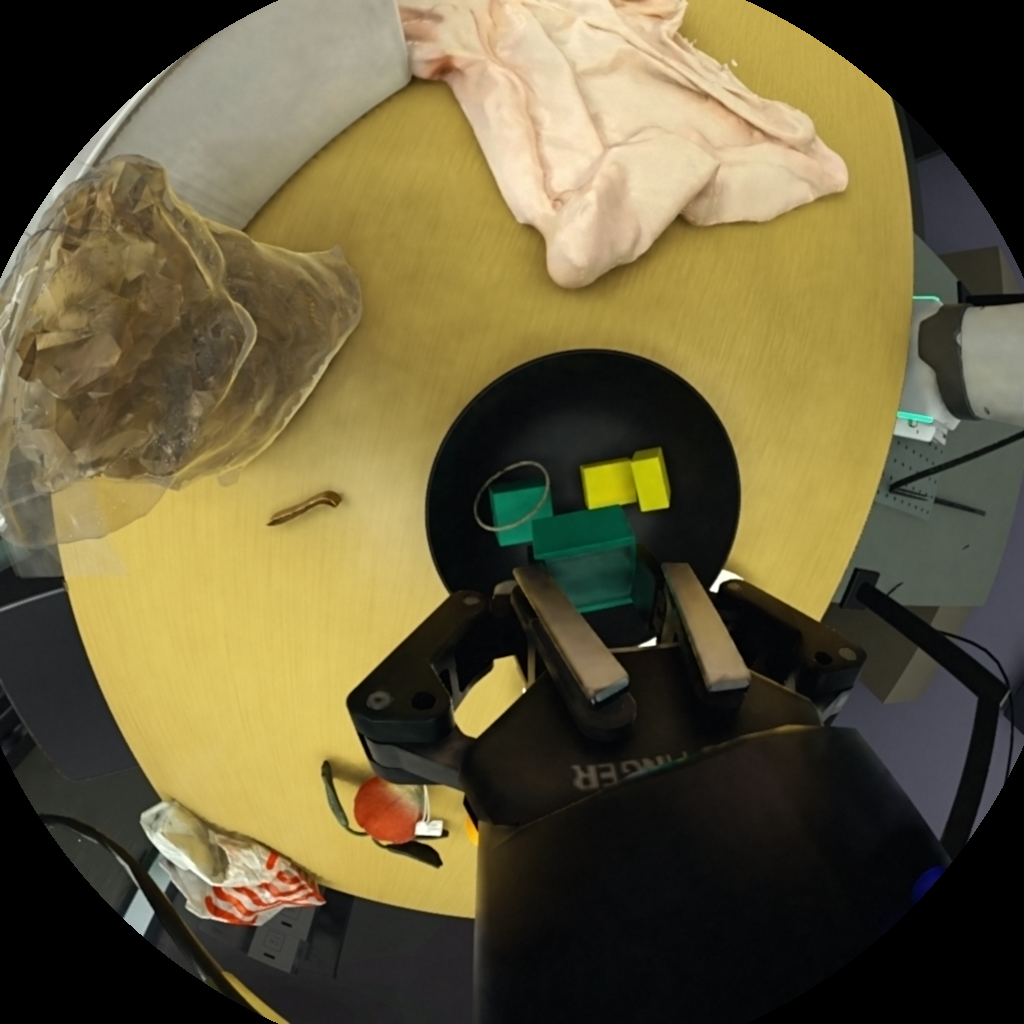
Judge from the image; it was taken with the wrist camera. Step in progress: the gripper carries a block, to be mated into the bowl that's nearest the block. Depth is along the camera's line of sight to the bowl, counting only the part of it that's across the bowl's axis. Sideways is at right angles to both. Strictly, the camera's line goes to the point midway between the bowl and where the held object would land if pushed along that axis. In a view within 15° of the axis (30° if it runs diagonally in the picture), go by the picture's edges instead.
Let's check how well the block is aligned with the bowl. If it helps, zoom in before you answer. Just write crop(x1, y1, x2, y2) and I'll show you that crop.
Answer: crop(360, 230, 890, 760)
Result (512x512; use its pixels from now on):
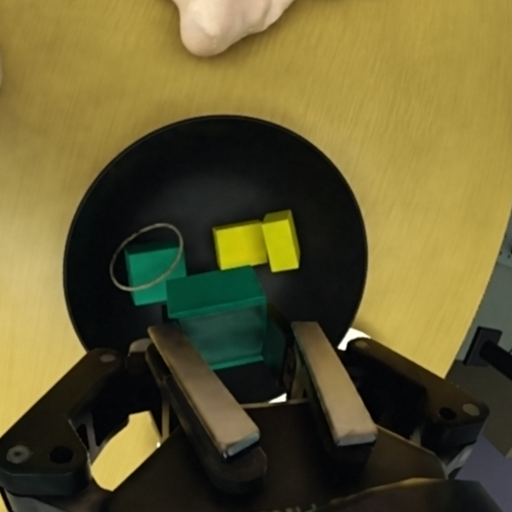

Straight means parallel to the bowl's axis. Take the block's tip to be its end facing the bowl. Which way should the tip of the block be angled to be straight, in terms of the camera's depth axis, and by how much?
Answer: Away from the camera, 12°

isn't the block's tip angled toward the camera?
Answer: yes

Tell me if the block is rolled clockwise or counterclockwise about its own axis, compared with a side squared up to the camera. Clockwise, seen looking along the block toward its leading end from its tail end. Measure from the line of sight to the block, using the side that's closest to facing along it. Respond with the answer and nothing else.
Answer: clockwise

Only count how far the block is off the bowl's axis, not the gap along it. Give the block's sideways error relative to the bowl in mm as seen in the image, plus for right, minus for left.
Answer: -11.4 mm

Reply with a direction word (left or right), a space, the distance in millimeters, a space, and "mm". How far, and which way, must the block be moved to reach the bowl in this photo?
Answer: right 11.4 mm

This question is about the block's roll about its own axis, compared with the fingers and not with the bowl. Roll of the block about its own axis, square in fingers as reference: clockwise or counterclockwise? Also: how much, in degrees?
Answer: counterclockwise, 11 degrees

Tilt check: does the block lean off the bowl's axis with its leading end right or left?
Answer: right

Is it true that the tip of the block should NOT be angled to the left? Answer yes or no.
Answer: no
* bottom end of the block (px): (213, 302)
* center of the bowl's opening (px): (228, 283)
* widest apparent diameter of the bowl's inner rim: 305 px
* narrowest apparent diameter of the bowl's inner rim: 285 px
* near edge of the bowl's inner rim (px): (143, 140)
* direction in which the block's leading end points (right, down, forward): [0.00, -0.52, 0.86]
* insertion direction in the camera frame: [-0.01, -0.29, 0.96]
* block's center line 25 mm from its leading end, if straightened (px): (223, 324)
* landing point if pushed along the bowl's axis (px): (208, 293)
